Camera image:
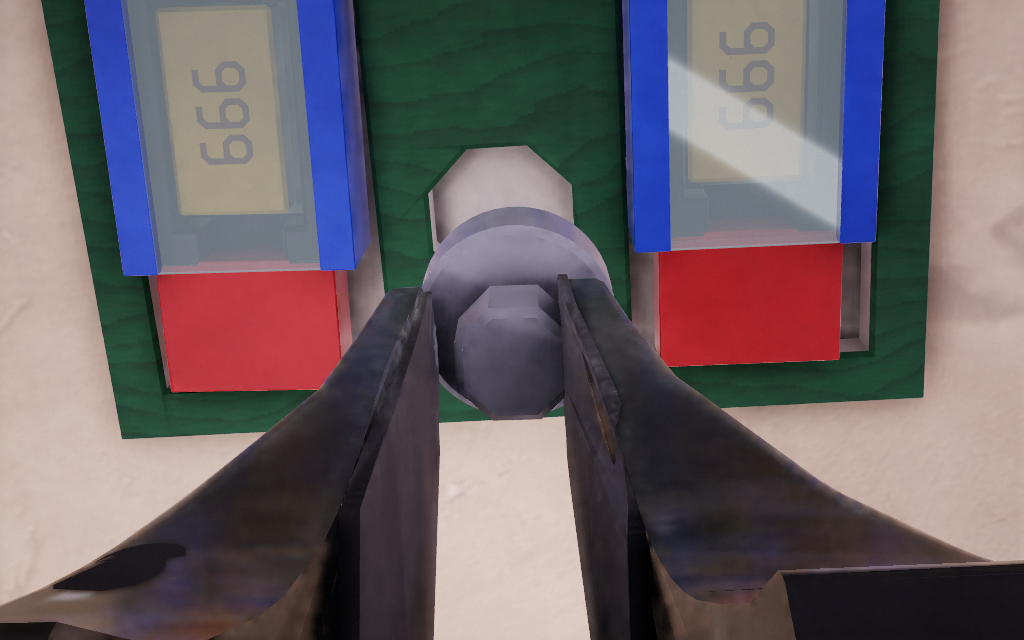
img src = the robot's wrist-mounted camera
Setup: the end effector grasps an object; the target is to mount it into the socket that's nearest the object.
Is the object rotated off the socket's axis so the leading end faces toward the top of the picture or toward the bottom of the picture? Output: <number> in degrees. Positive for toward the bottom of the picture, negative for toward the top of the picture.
0
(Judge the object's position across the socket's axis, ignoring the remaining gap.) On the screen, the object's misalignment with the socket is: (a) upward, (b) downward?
(a) upward
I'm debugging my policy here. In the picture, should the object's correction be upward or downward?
Downward
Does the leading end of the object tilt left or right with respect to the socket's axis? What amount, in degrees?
1° left
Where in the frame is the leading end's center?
(517, 297)
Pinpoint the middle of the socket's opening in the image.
(501, 219)
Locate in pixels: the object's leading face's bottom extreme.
(517, 385)
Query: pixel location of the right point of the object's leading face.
(611, 297)
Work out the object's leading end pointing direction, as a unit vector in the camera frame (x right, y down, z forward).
[0.01, -0.31, 0.95]
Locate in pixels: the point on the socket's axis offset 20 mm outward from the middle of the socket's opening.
(497, 244)
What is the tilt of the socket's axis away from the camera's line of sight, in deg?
14
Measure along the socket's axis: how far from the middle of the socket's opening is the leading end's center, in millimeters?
Can't tell exactly from nearly end-on: roughly 68 to 94 mm. A side view would settle it.
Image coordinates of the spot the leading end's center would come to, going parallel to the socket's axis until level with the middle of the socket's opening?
(526, 180)
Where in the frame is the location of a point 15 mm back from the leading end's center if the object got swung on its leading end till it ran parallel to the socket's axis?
(514, 332)
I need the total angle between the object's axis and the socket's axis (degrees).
1
